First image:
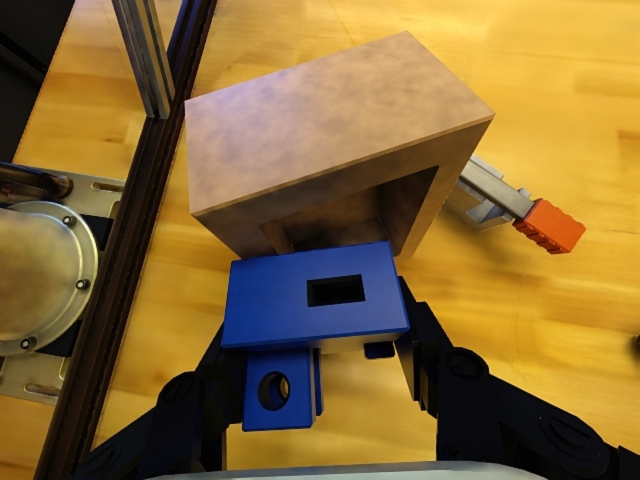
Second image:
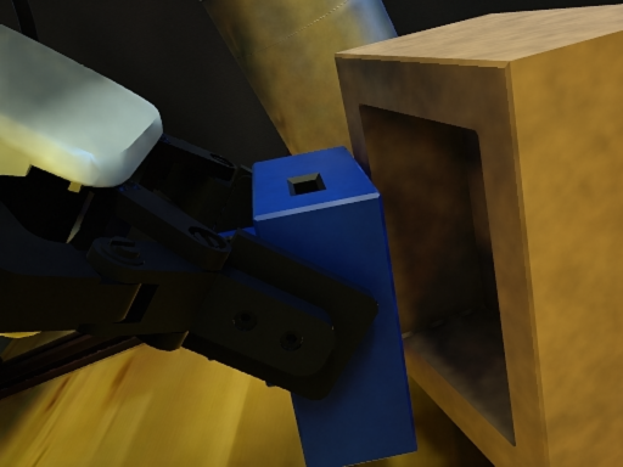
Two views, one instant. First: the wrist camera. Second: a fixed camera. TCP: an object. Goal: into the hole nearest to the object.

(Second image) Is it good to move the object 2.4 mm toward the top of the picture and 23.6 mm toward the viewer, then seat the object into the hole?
No. Swing the object's back end 8° toward the bottom of the picture and 10° toward the viewer, pivoting on its leading end. Then make that move, and guide it straight in.
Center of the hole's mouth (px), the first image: (350, 245)
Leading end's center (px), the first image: (321, 282)
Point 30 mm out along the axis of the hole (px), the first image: (374, 303)
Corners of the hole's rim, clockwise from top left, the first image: (256, 225), (440, 164), (399, 255), (303, 288)
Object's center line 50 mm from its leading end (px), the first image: (329, 395)
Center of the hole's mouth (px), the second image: (429, 260)
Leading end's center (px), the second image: (379, 286)
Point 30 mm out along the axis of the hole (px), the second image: (329, 294)
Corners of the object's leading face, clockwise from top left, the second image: (345, 144), (381, 192), (418, 453), (377, 346)
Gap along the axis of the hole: 9.1 mm
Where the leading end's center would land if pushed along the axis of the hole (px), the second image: (405, 277)
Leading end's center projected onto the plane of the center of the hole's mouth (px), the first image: (316, 266)
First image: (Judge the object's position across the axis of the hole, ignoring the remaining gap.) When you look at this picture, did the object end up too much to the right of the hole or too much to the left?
left
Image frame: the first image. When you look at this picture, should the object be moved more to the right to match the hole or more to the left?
right
